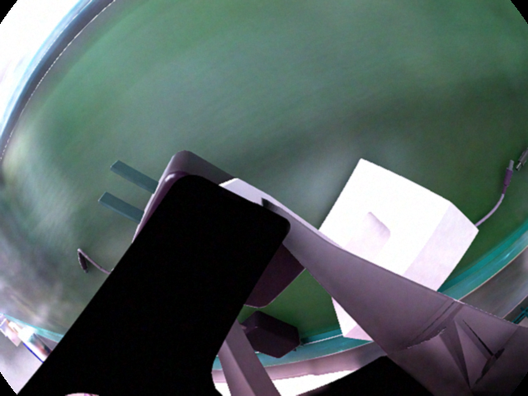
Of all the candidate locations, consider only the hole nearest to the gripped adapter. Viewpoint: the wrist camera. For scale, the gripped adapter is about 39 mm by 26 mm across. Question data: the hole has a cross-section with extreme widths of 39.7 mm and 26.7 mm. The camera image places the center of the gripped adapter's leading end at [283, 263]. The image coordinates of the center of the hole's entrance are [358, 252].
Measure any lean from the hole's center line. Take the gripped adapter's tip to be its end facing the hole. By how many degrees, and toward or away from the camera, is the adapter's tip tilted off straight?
21 degrees, away from the camera.
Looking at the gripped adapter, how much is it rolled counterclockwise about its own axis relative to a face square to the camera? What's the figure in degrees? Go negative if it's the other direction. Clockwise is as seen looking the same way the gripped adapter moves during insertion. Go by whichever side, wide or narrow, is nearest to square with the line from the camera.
-31
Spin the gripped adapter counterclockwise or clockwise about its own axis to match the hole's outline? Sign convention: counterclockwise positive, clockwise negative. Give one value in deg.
-1
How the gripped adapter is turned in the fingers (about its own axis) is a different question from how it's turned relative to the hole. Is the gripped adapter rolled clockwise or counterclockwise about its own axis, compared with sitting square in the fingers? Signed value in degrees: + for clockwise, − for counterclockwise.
-1
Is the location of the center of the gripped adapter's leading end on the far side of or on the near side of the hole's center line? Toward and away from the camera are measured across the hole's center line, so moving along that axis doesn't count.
near side
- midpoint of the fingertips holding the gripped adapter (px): [221, 239]
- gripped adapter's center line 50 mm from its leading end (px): [175, 216]
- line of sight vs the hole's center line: 54°
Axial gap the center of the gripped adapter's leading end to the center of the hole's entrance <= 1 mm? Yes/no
no
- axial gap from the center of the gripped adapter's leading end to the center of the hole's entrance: 36.3 mm
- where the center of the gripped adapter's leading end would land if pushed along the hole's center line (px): [347, 285]
